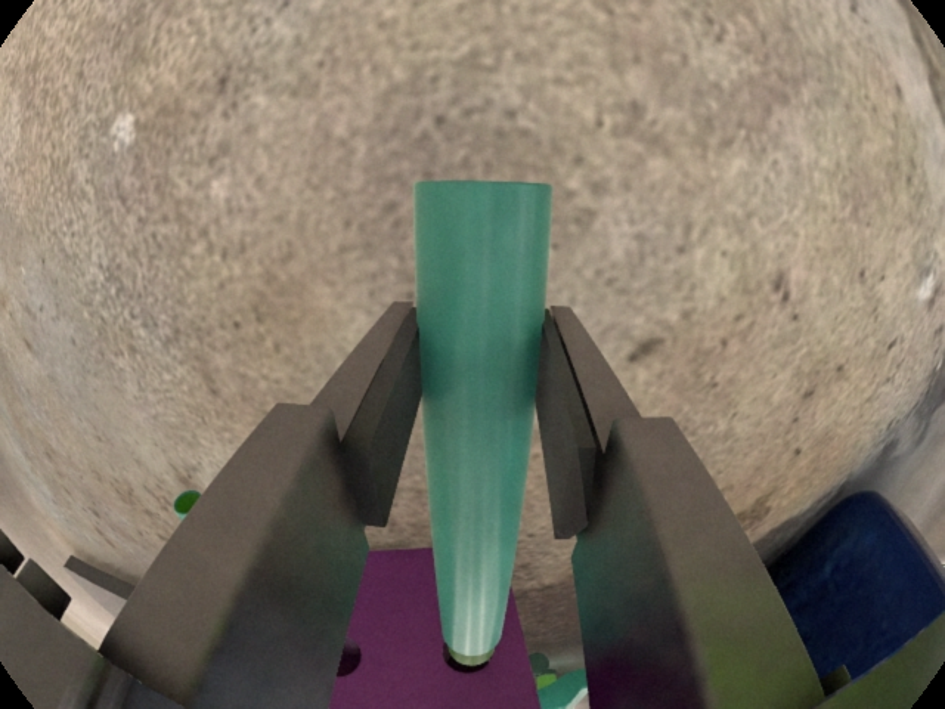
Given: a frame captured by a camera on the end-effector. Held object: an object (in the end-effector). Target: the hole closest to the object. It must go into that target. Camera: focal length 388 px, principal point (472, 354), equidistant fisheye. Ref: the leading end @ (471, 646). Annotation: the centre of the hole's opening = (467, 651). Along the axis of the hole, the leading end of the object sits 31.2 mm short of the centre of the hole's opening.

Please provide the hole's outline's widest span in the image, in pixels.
51 px
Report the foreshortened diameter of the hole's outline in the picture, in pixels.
43 px
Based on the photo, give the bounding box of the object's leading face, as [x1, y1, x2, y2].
[448, 626, 494, 666]
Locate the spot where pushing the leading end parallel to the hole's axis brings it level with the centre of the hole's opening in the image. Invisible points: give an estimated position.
(471, 665)
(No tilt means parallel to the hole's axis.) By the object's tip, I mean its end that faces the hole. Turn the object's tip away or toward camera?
away
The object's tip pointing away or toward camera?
toward
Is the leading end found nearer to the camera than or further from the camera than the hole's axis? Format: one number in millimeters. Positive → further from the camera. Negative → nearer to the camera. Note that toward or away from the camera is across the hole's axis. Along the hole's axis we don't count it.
-8
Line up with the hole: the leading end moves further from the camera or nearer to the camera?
further
